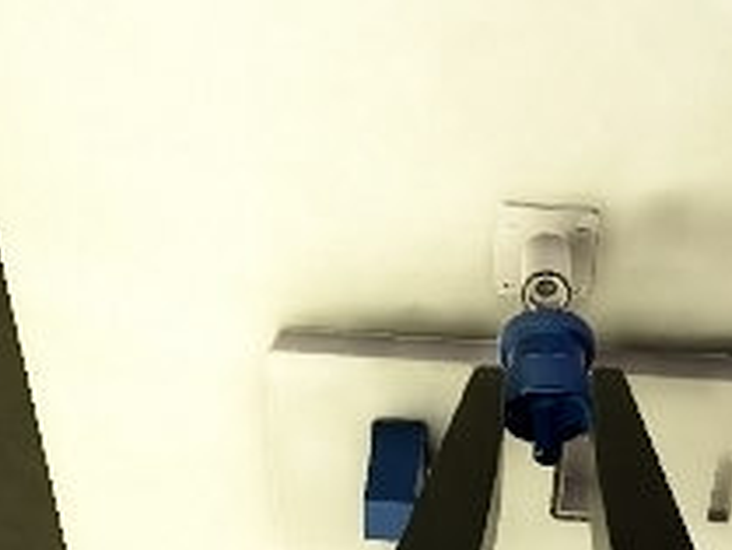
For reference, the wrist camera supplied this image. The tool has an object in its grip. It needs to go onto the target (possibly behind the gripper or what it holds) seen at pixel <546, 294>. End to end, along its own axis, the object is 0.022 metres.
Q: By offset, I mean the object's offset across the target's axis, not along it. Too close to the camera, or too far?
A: Too close.
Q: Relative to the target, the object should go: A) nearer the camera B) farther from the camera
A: B
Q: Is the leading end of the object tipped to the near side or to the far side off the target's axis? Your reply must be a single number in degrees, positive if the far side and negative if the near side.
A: -16
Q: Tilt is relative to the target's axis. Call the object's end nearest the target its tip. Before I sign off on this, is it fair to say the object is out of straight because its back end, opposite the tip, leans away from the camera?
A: Yes
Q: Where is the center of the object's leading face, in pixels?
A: (546, 339)
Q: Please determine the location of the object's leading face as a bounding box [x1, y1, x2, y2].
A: [498, 305, 595, 371]
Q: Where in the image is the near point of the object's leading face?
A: (546, 305)
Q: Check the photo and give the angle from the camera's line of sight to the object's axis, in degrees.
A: 47
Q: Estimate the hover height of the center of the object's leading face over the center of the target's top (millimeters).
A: 18
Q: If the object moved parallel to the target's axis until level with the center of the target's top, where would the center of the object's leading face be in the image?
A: (546, 282)
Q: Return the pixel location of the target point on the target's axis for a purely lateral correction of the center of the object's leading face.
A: (546, 352)
